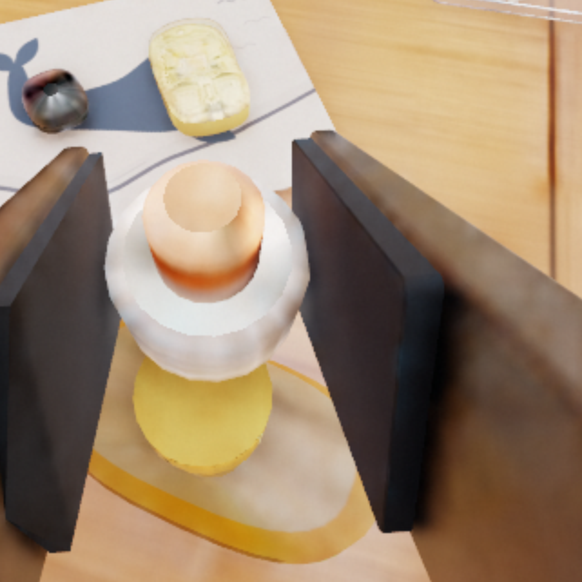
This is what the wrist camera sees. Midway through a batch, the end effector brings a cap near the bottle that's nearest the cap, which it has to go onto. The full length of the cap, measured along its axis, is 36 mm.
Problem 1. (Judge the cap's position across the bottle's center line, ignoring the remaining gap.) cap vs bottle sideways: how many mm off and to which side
3.8 mm, right
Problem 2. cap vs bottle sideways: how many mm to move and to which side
3.8 mm, left
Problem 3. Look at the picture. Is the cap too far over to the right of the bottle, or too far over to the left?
right
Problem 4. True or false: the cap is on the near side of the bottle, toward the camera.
False
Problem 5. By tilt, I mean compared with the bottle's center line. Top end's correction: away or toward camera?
away
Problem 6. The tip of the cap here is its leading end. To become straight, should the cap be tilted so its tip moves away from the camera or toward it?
It should be tilted so its tip moves toward the camera.
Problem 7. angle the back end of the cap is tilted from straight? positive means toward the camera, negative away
+4°
